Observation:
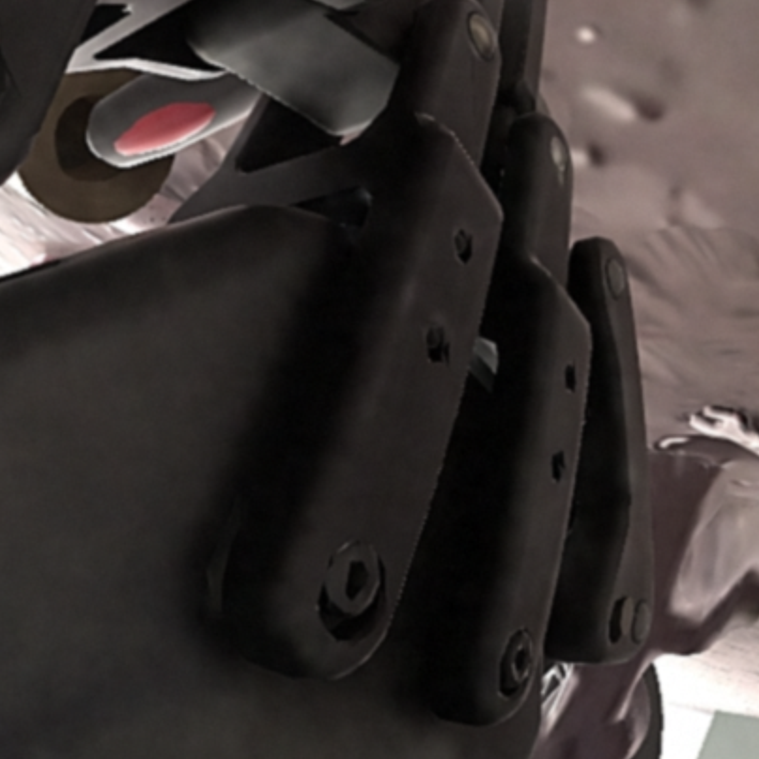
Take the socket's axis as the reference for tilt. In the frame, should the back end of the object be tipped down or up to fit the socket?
down
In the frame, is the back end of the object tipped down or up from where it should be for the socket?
up
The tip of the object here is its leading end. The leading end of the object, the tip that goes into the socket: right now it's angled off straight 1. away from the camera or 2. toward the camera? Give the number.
2
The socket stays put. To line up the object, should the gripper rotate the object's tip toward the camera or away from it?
Rotate the tip 16° away from the camera.
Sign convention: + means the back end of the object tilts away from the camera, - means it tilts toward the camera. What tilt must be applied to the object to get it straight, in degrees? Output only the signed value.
-16
